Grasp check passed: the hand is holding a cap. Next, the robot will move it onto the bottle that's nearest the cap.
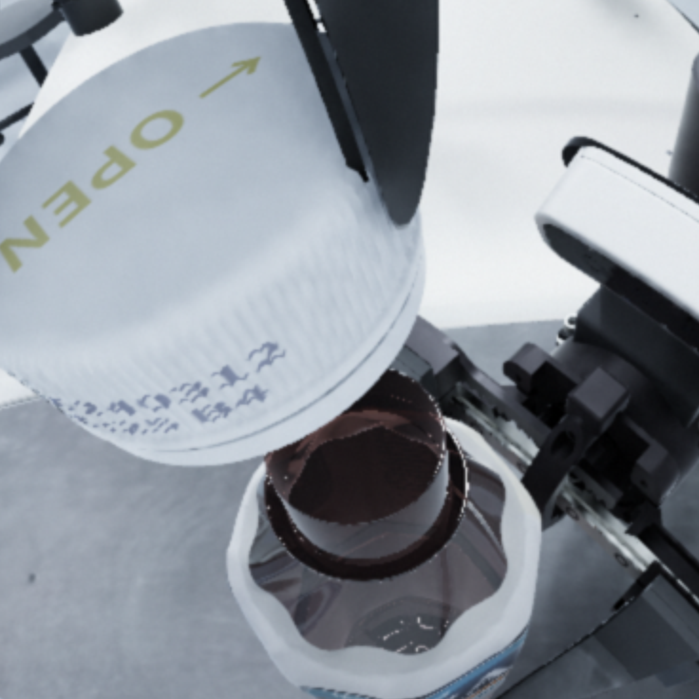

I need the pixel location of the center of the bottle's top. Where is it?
(353, 437)
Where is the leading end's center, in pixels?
(231, 287)
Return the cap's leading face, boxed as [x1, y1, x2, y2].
[70, 154, 427, 467]
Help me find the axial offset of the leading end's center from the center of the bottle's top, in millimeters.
38.0 mm
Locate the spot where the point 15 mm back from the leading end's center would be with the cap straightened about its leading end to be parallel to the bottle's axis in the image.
(158, 133)
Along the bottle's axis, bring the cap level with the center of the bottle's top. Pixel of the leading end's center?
(322, 491)
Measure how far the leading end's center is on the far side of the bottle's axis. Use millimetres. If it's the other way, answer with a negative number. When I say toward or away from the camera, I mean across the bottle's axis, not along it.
-6.0
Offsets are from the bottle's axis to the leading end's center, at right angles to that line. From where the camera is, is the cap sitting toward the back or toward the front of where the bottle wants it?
front
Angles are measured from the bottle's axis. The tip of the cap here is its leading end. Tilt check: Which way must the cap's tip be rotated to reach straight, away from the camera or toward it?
The tip must be rotated 3.9° toward the camera.
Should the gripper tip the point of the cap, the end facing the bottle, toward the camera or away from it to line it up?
Toward the camera
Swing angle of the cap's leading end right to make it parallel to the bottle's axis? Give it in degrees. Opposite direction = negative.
-6.7
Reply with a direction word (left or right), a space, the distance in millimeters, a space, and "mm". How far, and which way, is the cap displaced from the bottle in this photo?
left 6.0 mm
